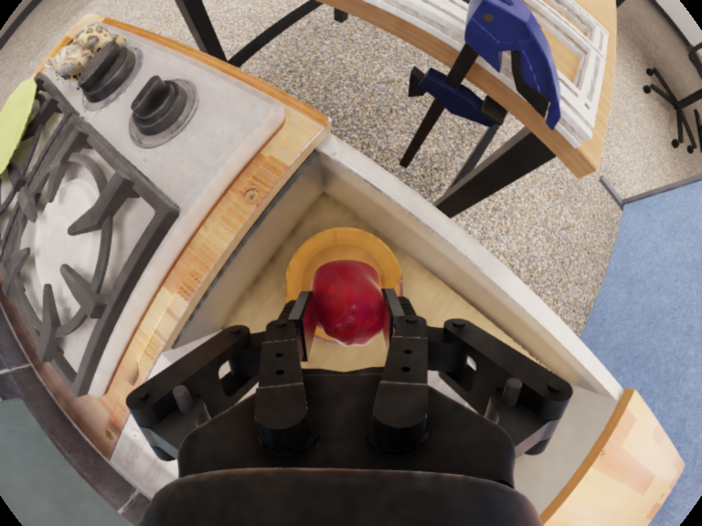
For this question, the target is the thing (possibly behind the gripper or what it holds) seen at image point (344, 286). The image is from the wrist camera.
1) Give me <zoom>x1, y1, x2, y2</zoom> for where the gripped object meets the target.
<zoom>270, 200, 470, 400</zoom>
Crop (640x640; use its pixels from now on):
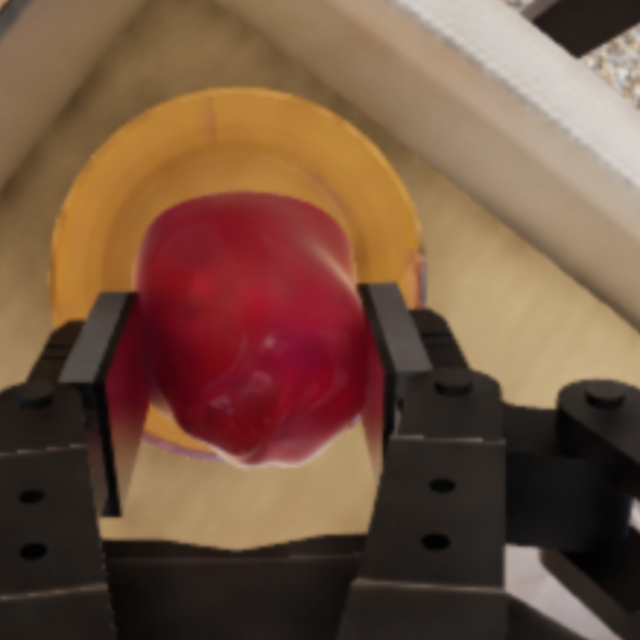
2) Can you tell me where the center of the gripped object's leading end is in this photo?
(241, 282)
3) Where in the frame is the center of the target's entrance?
(238, 276)
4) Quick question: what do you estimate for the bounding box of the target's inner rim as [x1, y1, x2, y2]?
[58, 96, 416, 453]
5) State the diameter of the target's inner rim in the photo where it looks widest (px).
362
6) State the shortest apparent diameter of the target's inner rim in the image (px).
356
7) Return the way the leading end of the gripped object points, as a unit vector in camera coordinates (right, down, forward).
[-0.15, -0.46, 0.88]
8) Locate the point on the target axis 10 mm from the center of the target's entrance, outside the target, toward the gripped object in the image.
(240, 276)
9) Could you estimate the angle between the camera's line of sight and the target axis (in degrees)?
2.2
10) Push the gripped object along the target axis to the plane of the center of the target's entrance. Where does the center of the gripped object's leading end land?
(236, 281)
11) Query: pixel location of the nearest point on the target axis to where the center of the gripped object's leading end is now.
(243, 276)
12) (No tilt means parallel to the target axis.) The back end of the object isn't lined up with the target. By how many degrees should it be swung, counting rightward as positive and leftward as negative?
-5.5°
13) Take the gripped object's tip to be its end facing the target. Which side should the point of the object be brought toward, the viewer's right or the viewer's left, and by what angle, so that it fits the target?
The viewer's right, 5.5°
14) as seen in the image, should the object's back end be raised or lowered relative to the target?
it should be raised.
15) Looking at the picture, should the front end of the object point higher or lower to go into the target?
lower
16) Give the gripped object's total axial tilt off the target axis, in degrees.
32.3
